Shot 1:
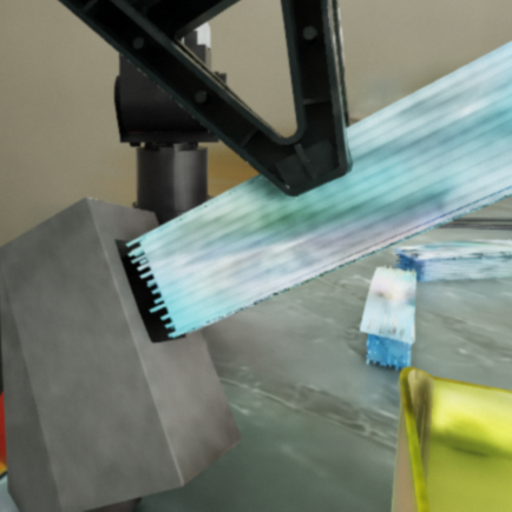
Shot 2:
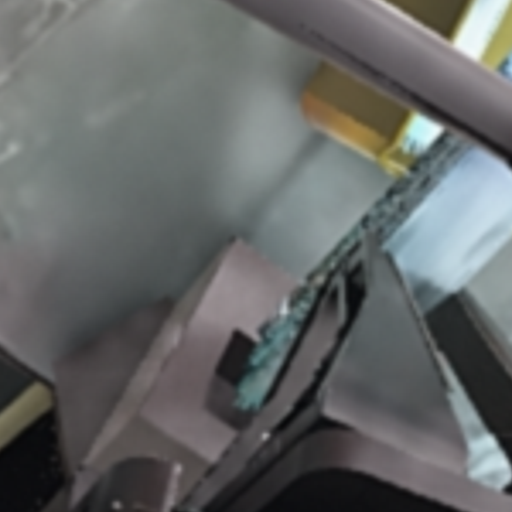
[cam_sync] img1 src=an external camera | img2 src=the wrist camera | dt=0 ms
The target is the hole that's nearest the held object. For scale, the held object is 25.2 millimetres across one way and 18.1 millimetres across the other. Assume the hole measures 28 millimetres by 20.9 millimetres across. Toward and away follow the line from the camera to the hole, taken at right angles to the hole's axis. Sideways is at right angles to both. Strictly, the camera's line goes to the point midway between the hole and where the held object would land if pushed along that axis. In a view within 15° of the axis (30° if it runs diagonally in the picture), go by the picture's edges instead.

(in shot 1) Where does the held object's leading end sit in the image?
(157, 290)
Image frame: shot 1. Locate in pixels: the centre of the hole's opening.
(151, 289)
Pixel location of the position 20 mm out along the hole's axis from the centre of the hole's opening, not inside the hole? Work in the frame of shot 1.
(215, 259)
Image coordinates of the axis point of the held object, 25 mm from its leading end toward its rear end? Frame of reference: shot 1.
(241, 250)
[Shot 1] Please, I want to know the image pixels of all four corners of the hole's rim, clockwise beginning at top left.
(113, 239), (151, 243), (186, 337), (150, 344)
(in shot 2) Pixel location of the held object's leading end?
(273, 385)
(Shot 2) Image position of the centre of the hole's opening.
(254, 389)
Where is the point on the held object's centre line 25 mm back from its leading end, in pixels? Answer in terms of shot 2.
(332, 326)
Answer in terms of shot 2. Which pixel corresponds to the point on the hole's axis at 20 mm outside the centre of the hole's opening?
(302, 343)
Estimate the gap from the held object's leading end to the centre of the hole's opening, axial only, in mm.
3.0
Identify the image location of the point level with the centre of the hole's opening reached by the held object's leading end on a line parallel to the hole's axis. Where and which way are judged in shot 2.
(267, 392)
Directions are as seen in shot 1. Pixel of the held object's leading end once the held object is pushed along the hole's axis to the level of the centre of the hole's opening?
(147, 294)
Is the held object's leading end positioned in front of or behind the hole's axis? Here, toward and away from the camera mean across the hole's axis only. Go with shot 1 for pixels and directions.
In front
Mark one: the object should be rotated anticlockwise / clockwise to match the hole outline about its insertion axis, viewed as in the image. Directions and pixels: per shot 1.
clockwise
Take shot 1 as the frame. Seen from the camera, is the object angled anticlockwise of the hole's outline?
Yes
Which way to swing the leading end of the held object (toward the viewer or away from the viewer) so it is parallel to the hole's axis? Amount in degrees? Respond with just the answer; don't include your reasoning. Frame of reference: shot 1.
1 deg away
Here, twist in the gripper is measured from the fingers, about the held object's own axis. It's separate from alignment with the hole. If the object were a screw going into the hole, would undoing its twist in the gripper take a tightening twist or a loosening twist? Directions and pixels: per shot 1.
It would take a loosening twist of 8 degrees.
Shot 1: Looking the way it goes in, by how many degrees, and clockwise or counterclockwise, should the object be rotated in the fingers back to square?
It should be rotated 8° counterclockwise back to square.
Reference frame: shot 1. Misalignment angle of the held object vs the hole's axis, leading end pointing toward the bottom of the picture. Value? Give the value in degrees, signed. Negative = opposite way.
1
